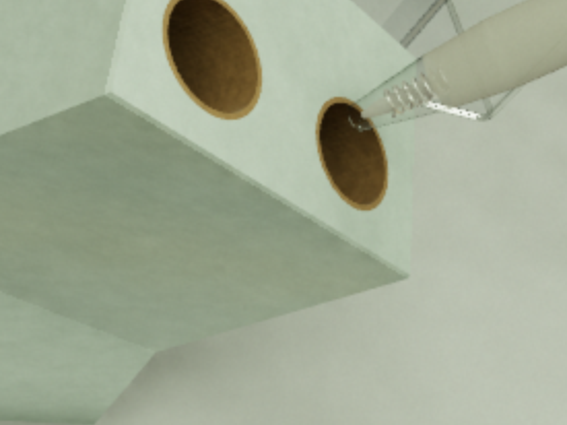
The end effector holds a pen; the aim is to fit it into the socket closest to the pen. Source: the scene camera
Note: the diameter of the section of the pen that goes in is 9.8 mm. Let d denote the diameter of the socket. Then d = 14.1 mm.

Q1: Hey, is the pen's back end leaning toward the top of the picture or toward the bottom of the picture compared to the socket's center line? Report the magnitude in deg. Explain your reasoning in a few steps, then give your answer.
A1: Leading end at [353, 119]
20 mm back along its center line: [492, 57]
If it were straight, that would be at [486, 73]
The difference has a component of 14.1 px toward the top of the picture
At about 7.91 px/mm, that's 14.1 / 7.91 = 1.8 mm
Its back end leans asin(1.8 / 20) = 5° that way, so its leading end points toward the bottom of the picture
So: Up, 5°
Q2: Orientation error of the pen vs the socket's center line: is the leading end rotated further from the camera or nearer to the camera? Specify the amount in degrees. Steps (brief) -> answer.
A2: If it were straight, the pen would be seen about 59° from end-on
It's seen about 73° from end-on
Its back end leans 73 - 59 = 14° further from the camera, so its leading end points nearer to the camera
So: Nearer, 14°
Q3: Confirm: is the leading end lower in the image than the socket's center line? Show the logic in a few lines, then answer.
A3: Leading end at [353, 119], socket at [353, 153]
Gap along the axis ≈ 2.8 mm
Pushed straight in, it lands at [335, 126]
Its miss has a component of 31.9 px toward the top of the picture
Scale that way ≈ 7.6 px/mm
Offset = 31.9 / 7.6 = 4.2 mm
So: No
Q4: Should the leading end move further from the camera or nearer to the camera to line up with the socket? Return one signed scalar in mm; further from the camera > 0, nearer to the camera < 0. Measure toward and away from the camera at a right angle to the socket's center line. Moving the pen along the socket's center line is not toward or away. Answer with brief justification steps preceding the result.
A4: Leading end at [353, 119], socket at [353, 153]
Gap along the axis ≈ 2.8 mm
Pushed straight in, it lands at [335, 126]
Its miss has a component of 8.3 px nearer to the camera
Scale that way ≈ 4.18 px/mm
Offset = 8.3 / 4.18 = 2.0 mm
So: 2.0
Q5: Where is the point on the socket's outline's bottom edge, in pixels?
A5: [371, 203]
